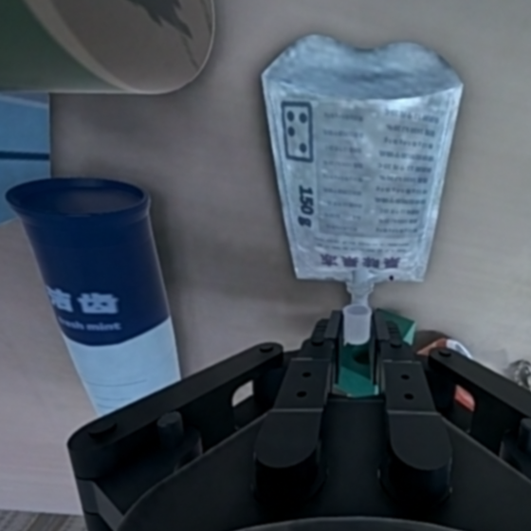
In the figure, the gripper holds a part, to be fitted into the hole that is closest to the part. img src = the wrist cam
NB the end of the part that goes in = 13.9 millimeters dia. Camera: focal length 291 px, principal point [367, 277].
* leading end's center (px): [356, 338]
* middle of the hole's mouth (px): [365, 353]
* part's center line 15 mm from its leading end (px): [357, 313]
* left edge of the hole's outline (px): [351, 352]
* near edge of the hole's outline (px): [365, 364]
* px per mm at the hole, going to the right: 1.8
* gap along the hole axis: 11.0 mm
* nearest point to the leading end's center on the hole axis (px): [366, 338]
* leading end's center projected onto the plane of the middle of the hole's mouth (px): [355, 353]
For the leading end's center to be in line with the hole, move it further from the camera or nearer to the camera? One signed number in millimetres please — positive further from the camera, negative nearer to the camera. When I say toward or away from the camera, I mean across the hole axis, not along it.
0.3
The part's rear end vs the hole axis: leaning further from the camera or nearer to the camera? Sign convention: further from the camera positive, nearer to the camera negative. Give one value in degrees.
13
